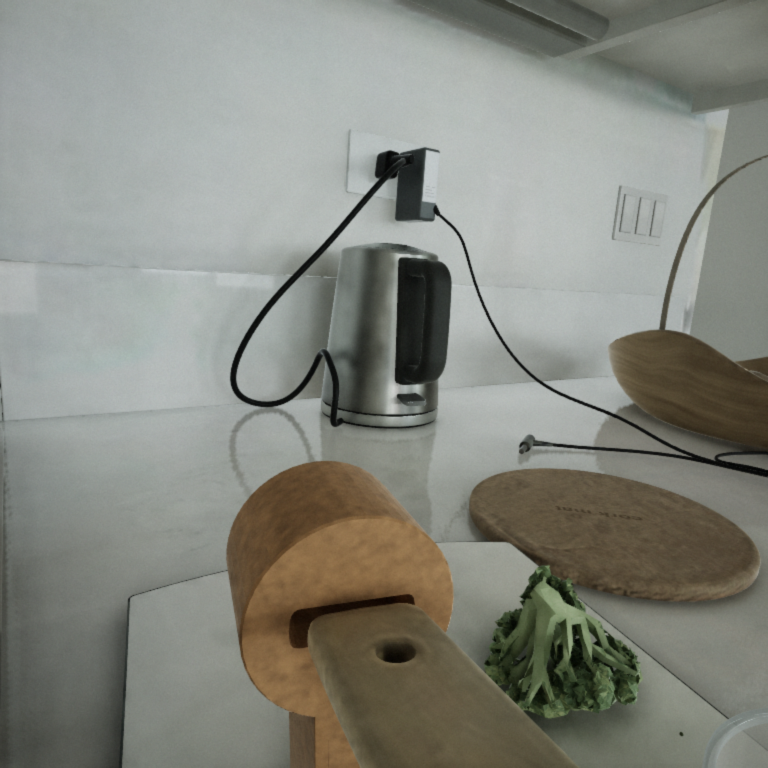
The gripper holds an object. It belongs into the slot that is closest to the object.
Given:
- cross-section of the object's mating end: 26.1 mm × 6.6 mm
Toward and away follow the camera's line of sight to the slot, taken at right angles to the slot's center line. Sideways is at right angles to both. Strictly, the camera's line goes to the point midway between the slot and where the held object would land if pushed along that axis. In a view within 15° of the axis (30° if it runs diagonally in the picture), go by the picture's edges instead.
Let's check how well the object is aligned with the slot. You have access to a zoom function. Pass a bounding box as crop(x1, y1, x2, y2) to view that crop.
crop(200, 480, 480, 760)
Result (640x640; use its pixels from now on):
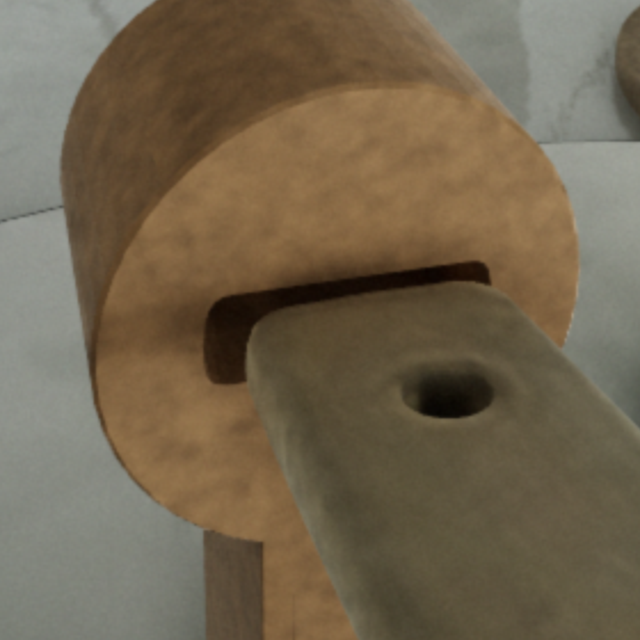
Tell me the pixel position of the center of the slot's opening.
(352, 321)
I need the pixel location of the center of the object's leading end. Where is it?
(366, 318)
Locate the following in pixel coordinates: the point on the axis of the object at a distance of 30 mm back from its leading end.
(497, 503)
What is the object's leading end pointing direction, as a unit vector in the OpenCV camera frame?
[-0.35, -0.06, 0.93]
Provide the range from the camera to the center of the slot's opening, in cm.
13.7 cm
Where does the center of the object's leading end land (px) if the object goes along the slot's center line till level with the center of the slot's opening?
(355, 296)
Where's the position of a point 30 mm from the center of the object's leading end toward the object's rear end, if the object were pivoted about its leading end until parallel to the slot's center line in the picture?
(488, 562)
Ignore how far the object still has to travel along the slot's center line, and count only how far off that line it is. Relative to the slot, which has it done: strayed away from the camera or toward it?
toward
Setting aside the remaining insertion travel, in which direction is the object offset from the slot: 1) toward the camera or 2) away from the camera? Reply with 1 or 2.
1
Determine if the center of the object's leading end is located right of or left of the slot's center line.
Right
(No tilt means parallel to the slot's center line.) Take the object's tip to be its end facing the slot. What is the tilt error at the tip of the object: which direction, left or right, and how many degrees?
Left, 5°
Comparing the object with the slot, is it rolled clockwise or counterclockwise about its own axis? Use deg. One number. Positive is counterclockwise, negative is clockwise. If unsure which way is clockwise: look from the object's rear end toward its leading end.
0
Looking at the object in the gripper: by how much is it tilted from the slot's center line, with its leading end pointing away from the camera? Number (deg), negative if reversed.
8
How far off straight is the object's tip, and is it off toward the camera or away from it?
8°, away from the camera
